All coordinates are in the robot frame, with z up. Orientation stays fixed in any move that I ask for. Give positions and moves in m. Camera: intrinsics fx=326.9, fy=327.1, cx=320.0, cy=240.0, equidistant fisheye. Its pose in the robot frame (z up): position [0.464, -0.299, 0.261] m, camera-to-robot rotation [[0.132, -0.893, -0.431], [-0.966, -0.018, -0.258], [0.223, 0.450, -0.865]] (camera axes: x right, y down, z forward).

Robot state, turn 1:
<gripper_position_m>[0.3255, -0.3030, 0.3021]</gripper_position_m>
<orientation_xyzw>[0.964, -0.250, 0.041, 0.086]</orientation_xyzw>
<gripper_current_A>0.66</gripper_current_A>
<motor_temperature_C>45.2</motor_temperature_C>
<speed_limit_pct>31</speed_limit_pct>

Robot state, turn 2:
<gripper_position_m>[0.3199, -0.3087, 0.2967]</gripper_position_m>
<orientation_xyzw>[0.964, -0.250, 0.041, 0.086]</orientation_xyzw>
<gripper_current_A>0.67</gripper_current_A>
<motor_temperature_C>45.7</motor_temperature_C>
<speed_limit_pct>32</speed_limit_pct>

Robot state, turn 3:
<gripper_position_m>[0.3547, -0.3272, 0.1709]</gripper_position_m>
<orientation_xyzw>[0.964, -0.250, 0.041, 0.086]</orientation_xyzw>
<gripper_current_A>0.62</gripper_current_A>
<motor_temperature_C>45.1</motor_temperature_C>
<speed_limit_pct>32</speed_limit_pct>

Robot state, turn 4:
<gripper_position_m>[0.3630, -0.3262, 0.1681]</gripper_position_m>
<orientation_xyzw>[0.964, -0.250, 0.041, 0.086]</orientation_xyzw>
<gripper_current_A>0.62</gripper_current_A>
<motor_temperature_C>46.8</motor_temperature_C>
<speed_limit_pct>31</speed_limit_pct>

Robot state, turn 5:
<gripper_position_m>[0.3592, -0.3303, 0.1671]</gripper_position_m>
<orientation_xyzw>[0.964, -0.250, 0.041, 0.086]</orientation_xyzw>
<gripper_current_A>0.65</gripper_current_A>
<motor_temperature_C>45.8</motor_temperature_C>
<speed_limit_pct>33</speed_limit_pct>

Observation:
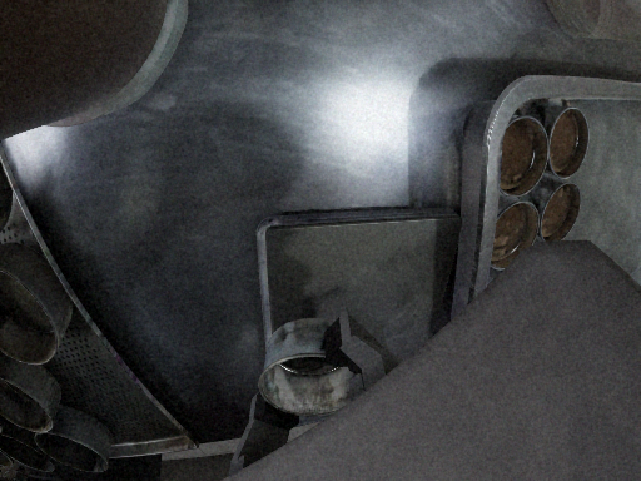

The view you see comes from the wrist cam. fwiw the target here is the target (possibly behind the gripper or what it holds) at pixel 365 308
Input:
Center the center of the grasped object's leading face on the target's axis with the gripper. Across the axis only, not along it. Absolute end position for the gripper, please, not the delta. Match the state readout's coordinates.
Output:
[0.3624, -0.3642, 0.1671]

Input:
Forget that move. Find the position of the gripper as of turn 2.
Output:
[0.3199, -0.3087, 0.2967]
